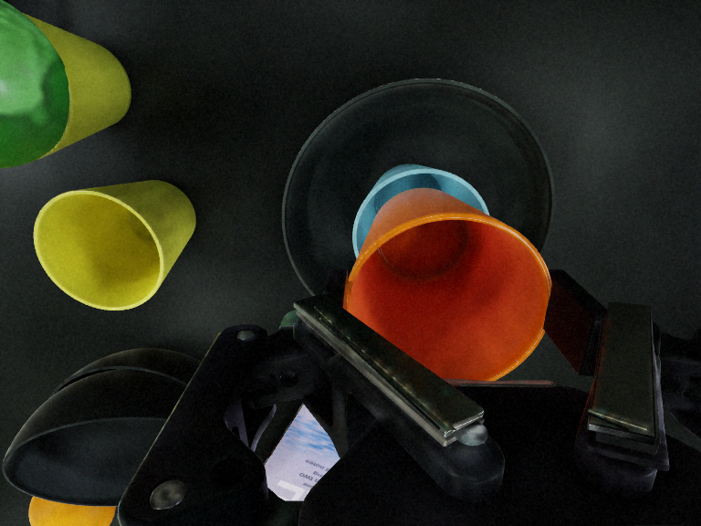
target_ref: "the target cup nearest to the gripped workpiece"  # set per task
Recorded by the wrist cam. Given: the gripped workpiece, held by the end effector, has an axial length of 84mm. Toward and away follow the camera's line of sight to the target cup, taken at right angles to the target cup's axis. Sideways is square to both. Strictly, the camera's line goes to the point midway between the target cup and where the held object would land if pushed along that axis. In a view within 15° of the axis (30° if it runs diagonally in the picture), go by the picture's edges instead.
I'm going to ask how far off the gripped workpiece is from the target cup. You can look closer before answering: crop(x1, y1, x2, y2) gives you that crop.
crop(280, 120, 500, 340)
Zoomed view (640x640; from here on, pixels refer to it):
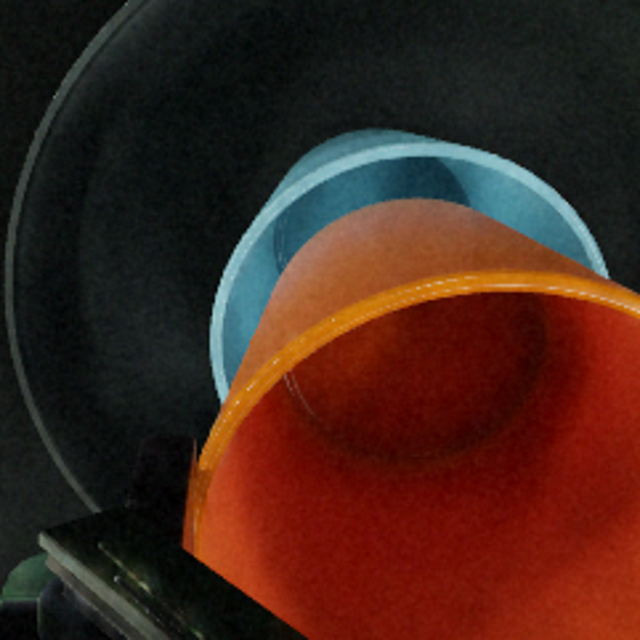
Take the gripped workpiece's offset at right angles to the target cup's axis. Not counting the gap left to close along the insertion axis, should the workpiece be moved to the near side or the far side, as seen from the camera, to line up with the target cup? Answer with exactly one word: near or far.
far
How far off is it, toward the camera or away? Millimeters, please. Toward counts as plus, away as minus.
+3 mm
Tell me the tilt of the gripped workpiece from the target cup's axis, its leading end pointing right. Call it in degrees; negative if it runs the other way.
0
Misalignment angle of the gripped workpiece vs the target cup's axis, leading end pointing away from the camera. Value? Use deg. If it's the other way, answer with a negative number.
-1
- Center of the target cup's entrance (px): (411, 346)
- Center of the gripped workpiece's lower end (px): (406, 336)
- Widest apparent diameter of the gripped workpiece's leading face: 289 px
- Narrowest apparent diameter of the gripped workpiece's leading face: 263 px
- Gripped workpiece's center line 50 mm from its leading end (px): (444, 448)
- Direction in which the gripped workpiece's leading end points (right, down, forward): [0.04, -0.41, 0.91]
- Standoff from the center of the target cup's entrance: 1 mm
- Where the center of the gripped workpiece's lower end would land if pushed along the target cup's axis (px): (405, 333)
